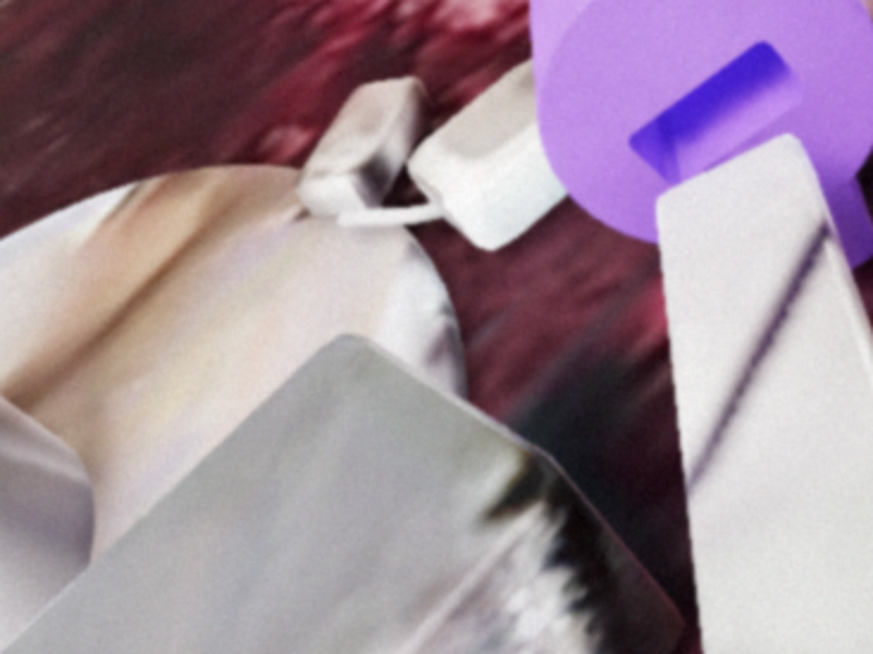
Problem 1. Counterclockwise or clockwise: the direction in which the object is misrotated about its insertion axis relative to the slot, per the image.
clockwise
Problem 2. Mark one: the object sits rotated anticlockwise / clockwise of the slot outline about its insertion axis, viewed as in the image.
clockwise
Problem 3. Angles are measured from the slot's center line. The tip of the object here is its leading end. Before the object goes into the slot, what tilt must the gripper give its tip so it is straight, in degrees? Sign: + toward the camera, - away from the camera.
+12°
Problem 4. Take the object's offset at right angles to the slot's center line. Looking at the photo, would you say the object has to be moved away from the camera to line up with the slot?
No
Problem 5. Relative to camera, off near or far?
Far
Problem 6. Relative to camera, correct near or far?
Near
